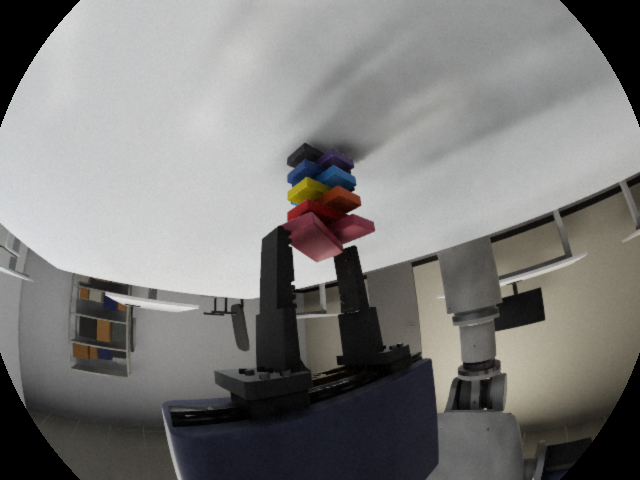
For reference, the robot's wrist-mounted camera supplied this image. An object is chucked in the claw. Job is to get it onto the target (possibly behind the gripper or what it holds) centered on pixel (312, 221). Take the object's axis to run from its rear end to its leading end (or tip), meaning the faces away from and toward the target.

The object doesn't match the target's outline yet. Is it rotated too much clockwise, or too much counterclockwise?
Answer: It's rotated too much clockwise.

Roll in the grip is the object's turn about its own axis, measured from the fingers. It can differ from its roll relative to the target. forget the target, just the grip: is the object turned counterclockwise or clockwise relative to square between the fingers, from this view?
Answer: clockwise

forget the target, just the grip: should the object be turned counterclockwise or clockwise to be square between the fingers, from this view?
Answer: counterclockwise

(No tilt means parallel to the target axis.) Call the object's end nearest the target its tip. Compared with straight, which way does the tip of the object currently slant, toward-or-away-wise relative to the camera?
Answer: Away from the camera

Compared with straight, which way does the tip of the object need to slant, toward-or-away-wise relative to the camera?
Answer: Toward the camera

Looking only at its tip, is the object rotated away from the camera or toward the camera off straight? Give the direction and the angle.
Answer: Away from the camera, 8°

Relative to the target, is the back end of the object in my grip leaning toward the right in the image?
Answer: Yes
